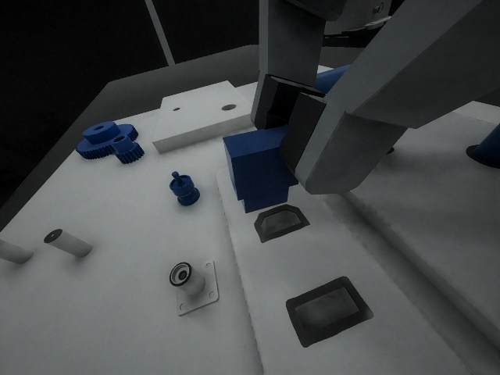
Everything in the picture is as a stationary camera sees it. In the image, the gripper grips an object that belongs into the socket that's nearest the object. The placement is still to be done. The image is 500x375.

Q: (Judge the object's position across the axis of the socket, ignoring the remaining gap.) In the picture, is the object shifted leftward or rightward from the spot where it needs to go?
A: It's shifted leftward.
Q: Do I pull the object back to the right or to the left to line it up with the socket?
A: right
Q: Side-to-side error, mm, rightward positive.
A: -6 mm
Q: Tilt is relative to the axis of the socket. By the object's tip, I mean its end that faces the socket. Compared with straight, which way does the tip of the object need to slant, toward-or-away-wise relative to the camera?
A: Away from the camera
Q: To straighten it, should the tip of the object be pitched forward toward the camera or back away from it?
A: The tip should be pitched back away from the camera.
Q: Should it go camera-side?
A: No.
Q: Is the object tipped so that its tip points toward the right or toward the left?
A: Its tip points toward the left.
